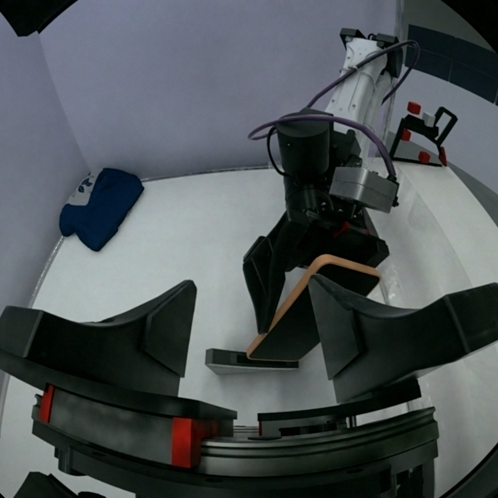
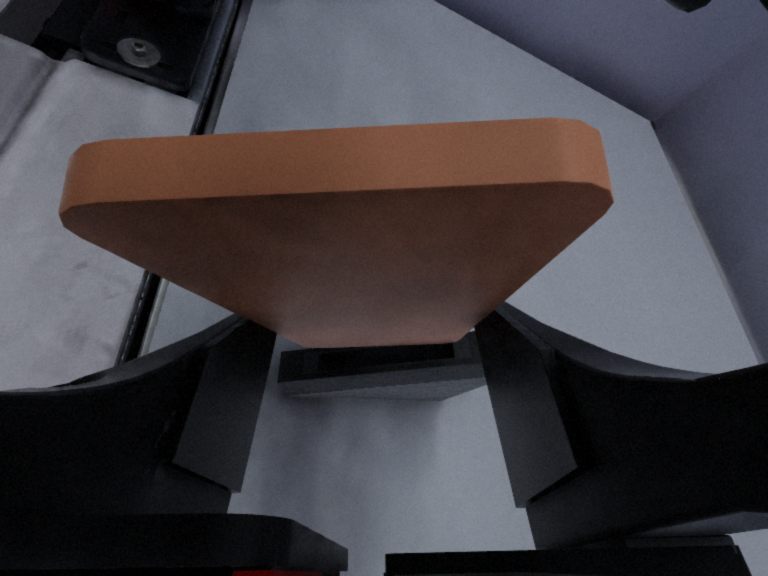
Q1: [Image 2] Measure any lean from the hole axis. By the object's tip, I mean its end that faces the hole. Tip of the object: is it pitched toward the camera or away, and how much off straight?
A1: Away, 21.0°

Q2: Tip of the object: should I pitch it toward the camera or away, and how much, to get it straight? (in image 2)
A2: Toward, 21.0°

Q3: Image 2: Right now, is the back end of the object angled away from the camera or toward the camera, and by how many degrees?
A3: Toward the camera, 21.0 degrees

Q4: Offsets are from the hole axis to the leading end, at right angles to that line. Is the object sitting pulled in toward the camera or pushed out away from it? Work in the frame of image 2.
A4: Pulled in toward the camera, 1.9 mm.

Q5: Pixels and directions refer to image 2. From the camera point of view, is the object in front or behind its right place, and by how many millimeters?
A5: In front, 1.9 mm

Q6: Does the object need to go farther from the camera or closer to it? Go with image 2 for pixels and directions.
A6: Farther from the camera, by 1.9 mm.

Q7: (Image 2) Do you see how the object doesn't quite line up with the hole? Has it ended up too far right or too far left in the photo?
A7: It's ended up too far right.

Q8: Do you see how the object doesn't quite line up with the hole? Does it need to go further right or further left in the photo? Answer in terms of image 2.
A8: It needs to go further left.

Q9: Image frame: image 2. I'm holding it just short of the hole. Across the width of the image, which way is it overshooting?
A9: To the right.

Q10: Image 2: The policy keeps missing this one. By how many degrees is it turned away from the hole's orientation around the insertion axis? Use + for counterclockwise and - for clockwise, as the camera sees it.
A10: -2.0°
